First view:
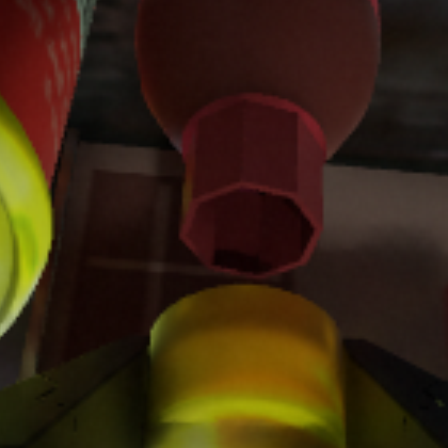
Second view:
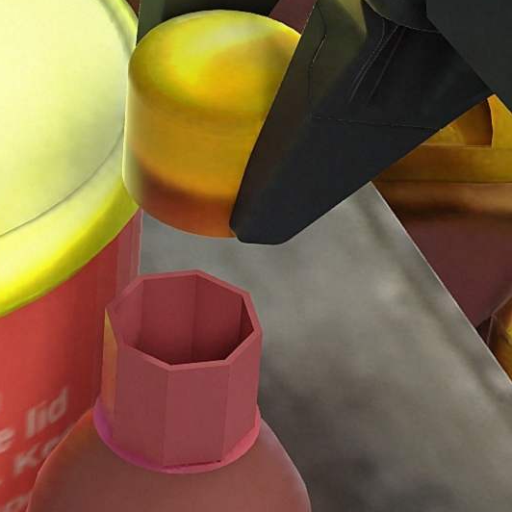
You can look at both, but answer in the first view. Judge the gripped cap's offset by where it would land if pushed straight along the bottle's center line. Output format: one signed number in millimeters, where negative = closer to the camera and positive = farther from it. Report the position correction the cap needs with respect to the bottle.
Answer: 5.0

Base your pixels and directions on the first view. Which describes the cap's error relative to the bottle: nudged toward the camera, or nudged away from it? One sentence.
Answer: It's nudged toward the camera.
